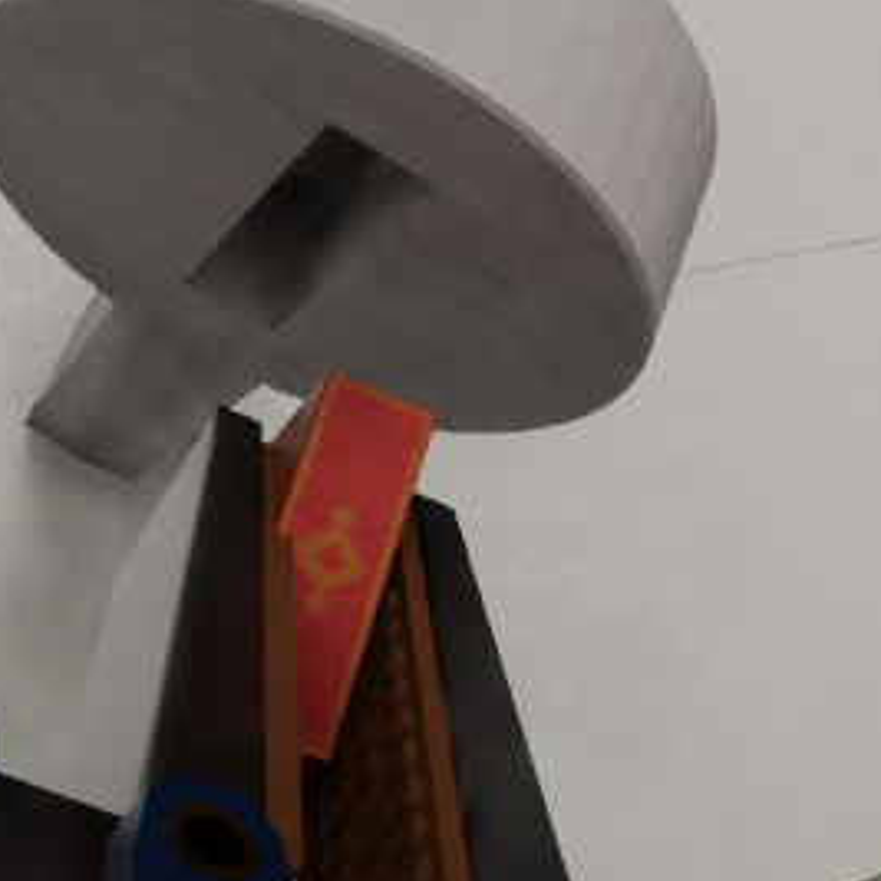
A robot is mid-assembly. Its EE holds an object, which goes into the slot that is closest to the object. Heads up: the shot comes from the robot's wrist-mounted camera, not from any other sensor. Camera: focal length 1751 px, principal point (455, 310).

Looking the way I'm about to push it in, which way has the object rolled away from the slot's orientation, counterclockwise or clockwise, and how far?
Counterclockwise, 7°.
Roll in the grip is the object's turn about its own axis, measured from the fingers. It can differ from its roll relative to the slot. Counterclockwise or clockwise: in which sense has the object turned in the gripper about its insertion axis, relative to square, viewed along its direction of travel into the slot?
Counterclockwise
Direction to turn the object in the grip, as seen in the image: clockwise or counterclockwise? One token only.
clockwise
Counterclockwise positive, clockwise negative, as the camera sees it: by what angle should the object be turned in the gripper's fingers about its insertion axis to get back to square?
-8°
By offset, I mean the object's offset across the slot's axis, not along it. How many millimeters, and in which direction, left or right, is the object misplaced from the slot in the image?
11.3 mm, right
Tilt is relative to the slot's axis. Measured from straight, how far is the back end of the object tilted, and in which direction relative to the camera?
3°, away from the camera
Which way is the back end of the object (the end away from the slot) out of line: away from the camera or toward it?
Away from the camera
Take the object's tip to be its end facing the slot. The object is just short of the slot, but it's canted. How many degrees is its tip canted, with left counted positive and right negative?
+5°
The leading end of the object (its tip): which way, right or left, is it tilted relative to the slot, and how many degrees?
Left, 5°
